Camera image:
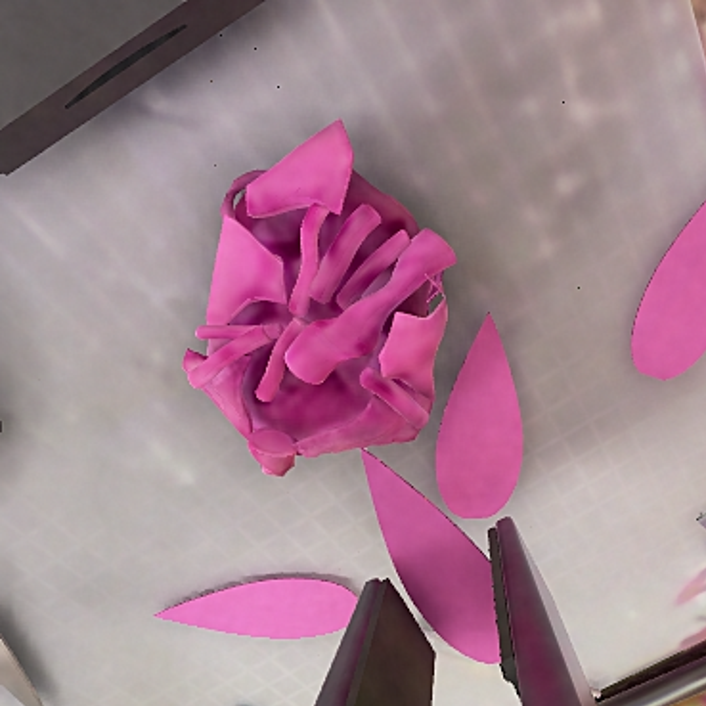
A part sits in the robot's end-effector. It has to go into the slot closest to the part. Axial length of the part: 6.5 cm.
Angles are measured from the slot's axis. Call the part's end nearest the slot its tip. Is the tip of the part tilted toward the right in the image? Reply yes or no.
no

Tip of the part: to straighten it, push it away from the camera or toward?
Away
